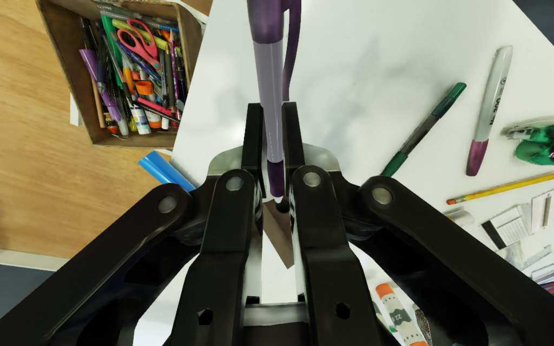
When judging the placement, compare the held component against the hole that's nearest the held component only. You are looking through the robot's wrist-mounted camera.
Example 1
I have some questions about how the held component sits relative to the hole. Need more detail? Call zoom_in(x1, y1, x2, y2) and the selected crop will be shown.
zoom_in(240, 150, 340, 250)
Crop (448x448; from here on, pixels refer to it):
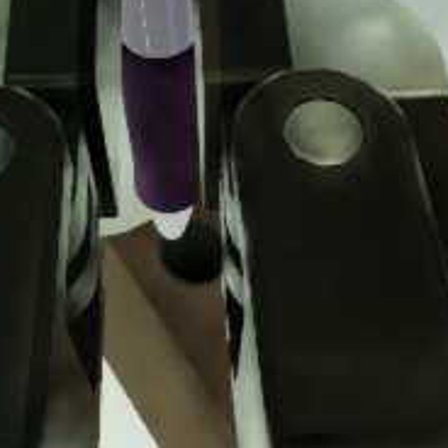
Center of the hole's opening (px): [195, 252]
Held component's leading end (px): [171, 229]
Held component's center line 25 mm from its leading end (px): [166, 152]
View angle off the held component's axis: 29°
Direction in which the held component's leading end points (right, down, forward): [0.04, 0.62, 0.79]
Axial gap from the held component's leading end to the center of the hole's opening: 2.8 mm
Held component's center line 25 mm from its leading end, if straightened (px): [192, 149]
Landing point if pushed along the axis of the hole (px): [170, 237]
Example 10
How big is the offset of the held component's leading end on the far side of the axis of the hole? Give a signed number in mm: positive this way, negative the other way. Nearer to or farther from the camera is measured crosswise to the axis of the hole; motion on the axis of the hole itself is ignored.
+1.7
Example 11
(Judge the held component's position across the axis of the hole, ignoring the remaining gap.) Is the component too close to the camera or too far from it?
Too far
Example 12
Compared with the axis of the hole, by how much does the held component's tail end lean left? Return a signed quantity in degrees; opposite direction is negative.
+9
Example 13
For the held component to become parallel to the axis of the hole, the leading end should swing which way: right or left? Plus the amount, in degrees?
9° left
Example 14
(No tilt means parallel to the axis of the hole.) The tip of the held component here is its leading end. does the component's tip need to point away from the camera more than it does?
no
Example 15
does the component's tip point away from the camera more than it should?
yes
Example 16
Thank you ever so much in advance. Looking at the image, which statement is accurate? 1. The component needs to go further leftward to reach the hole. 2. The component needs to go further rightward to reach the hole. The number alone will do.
2
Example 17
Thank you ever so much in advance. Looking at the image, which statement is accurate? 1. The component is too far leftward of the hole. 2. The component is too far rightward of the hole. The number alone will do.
1
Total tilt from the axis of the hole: 9°
